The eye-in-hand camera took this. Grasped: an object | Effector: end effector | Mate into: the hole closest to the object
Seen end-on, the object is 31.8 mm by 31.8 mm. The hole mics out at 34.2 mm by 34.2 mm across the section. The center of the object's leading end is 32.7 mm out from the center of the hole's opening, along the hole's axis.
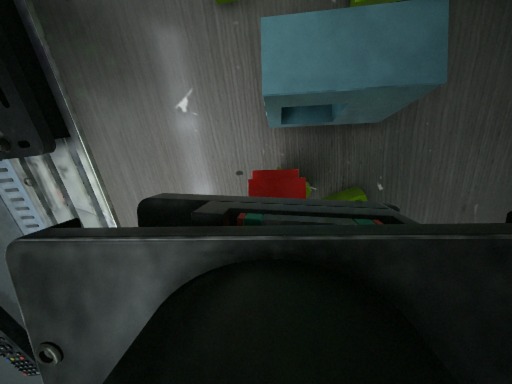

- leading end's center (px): (273, 170)
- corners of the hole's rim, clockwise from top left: (281, 107), (348, 103), (332, 121), (281, 124)
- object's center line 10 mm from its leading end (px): (273, 186)
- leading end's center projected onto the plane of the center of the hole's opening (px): (272, 117)
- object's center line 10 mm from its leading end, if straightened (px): (273, 186)
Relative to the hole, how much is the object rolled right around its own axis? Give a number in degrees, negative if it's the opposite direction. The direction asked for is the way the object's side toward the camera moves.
+9
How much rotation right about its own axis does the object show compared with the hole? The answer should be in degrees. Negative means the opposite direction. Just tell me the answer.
+9
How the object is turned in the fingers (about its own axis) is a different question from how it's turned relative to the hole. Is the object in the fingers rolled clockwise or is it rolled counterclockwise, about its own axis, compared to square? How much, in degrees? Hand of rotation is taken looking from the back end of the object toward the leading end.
clockwise, 8°
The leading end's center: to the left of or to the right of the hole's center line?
left
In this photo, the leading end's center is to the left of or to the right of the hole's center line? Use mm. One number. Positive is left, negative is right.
+22.5
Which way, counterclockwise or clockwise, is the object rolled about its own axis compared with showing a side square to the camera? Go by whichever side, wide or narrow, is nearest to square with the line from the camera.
clockwise
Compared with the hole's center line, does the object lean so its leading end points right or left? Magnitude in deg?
left, 1°
